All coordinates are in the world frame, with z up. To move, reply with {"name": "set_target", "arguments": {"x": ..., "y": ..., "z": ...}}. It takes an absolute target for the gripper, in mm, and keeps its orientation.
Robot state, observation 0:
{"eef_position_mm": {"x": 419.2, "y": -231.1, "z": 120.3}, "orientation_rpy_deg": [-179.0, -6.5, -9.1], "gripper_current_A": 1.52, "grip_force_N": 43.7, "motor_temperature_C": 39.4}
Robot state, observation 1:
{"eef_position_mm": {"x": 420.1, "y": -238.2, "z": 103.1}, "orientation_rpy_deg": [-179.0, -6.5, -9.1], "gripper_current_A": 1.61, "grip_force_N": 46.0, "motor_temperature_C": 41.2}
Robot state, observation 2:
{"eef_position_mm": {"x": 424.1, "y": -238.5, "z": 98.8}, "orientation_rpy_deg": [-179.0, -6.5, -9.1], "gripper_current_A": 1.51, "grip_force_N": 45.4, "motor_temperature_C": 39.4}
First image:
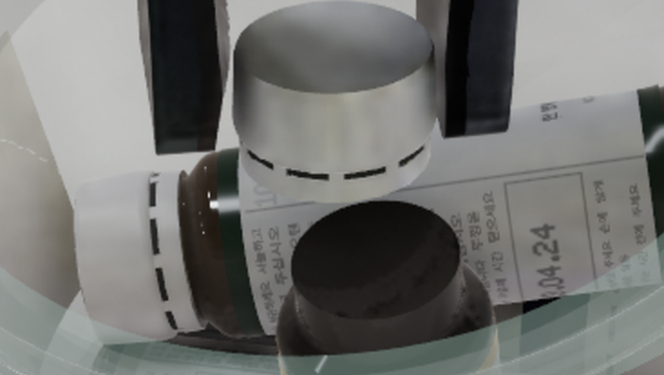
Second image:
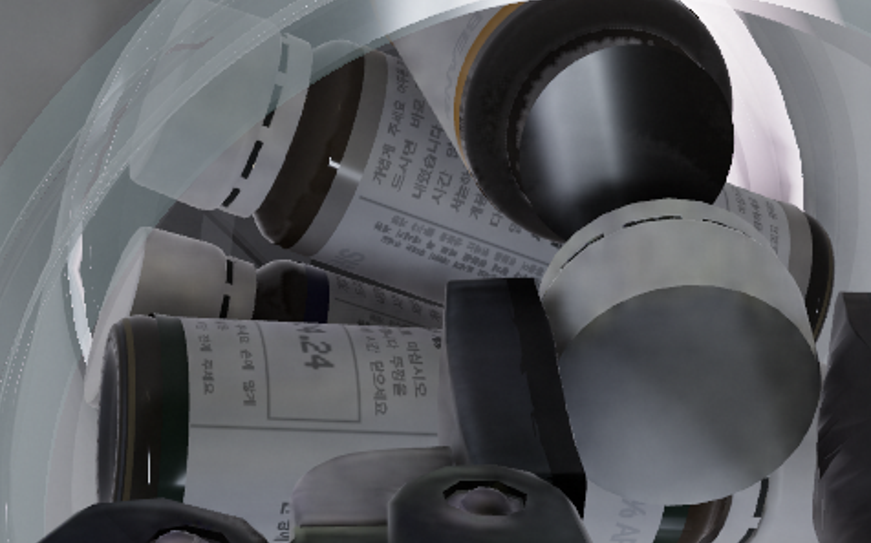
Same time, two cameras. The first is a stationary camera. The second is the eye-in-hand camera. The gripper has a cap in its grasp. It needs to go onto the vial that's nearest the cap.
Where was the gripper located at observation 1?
{"x": 420.1, "y": -238.2, "z": 103.1}
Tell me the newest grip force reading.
45.4 N
